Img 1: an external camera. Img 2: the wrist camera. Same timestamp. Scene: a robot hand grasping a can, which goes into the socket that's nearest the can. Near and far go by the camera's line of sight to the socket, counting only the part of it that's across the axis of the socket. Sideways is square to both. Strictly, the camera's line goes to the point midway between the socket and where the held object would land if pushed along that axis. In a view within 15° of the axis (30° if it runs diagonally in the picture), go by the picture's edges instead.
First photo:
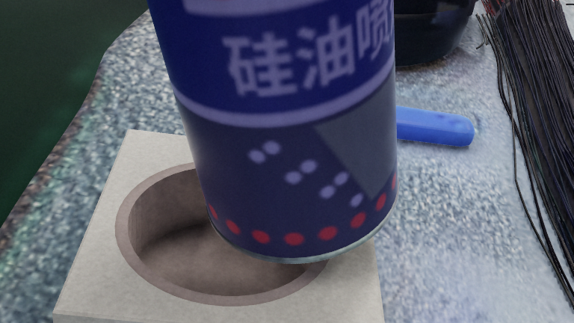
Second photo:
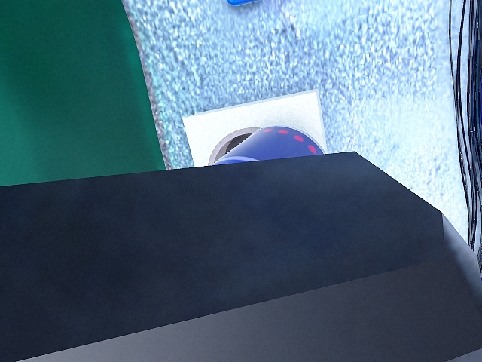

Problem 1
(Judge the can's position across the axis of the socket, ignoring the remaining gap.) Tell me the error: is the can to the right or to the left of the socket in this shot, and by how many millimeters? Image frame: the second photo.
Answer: To the right, 15.1 millimeters
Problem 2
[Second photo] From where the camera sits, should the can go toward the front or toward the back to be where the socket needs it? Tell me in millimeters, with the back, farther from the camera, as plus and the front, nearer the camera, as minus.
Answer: +20.5 mm
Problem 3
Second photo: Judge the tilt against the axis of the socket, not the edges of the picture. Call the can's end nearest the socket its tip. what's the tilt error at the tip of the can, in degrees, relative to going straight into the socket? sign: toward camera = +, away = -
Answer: +14°
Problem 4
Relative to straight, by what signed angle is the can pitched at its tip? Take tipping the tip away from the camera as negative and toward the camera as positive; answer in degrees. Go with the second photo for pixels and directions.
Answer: +14°
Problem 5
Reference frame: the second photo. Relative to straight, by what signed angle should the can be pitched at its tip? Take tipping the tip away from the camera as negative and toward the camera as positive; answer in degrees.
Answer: -14°
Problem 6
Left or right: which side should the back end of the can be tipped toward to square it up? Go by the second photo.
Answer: Right
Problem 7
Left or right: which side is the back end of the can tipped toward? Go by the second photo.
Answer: Left
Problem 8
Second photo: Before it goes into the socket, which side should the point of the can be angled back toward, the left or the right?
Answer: It should be angled back toward the left.
